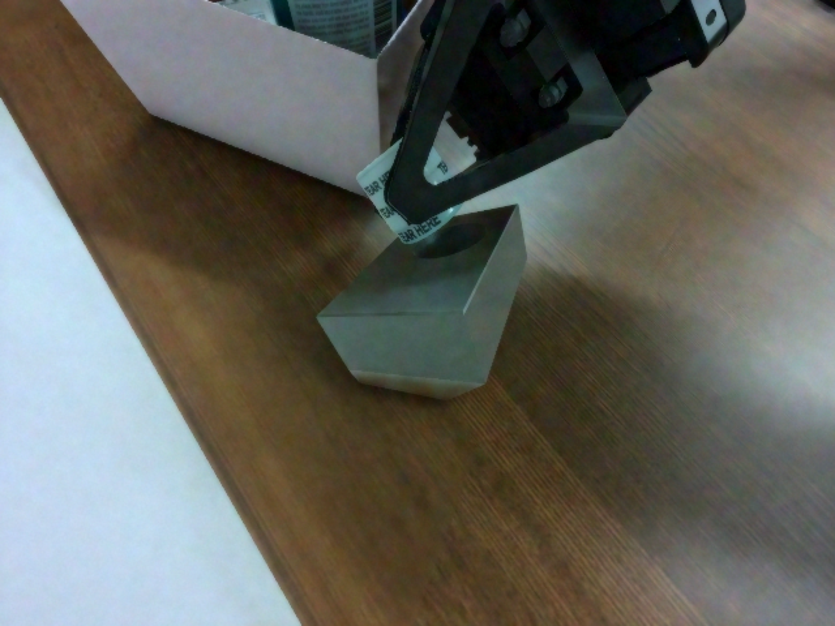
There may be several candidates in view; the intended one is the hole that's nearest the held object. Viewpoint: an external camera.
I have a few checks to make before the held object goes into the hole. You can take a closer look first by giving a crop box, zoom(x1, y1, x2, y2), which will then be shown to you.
zoom(290, 80, 530, 320)
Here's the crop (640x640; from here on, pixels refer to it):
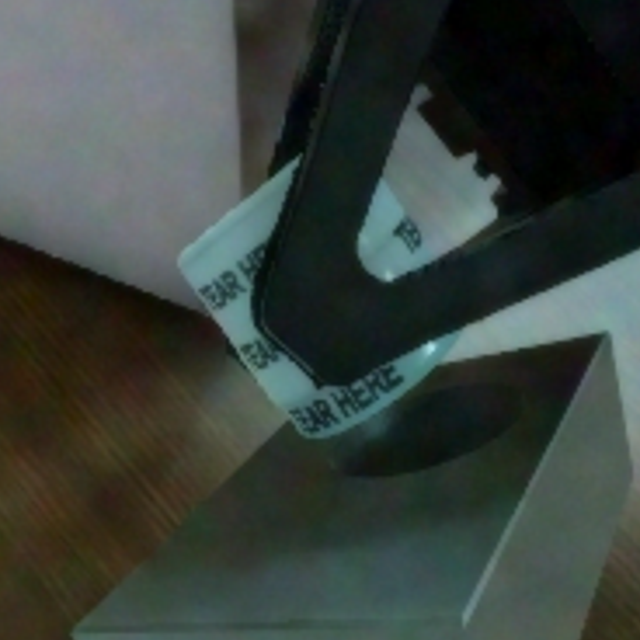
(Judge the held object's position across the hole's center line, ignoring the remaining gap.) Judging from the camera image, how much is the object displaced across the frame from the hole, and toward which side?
4.1 mm toward the left
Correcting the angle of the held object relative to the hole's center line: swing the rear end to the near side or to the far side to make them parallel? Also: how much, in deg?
1.9 degrees to the near side
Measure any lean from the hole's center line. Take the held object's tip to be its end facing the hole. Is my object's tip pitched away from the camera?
No.
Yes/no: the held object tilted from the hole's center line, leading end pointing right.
yes
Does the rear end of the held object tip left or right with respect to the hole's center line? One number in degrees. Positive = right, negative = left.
-16.3
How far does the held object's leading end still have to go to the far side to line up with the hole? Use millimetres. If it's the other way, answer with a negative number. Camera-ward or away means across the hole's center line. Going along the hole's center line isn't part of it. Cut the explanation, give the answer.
1.7
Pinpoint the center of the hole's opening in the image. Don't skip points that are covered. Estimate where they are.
[424, 427]
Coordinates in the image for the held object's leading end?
[383, 378]
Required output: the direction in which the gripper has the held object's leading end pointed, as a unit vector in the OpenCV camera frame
[0.58, 0.70, 0.42]
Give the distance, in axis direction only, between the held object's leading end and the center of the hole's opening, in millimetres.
10.6
